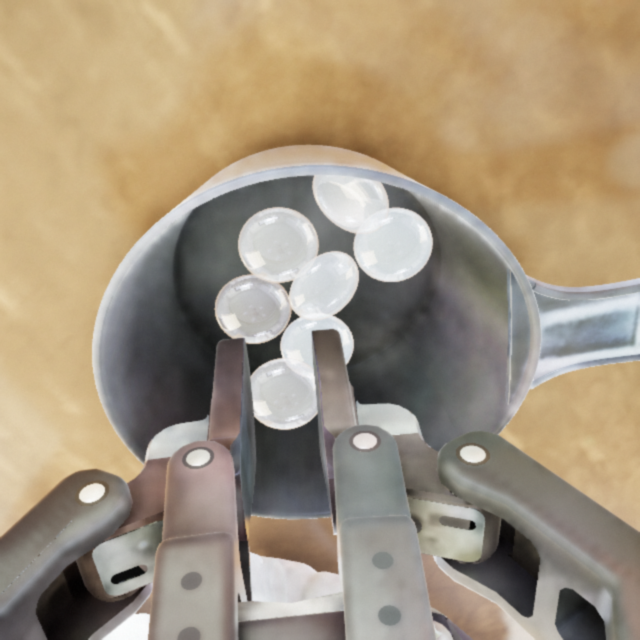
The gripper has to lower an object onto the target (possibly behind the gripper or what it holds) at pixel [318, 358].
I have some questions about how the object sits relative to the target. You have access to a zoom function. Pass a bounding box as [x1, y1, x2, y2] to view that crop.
[150, 280, 370, 500]
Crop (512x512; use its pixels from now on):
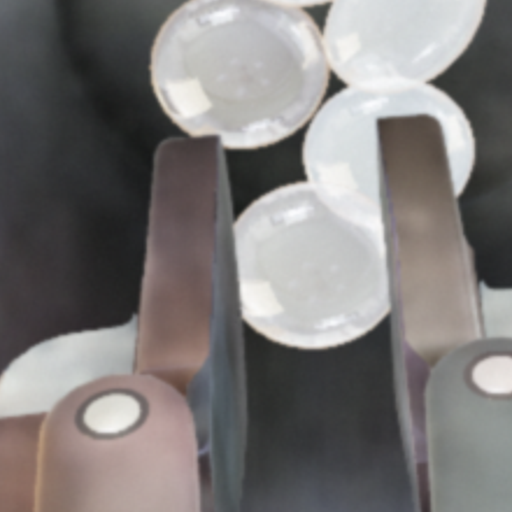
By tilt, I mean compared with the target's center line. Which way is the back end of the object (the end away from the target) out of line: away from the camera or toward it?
Toward it
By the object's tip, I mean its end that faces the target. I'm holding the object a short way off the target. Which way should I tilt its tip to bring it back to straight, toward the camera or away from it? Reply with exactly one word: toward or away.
toward
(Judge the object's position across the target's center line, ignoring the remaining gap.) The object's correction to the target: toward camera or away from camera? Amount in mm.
Toward camera, 3 mm.
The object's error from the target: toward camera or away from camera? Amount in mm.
Away from camera, 3 mm.
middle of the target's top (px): (392, 182)
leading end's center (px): (313, 249)
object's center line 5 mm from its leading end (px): (314, 273)
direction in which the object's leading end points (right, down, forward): [-0.07, -0.43, 0.90]
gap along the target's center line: 6 mm
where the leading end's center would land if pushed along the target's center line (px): (311, 213)
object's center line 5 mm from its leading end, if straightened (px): (314, 278)
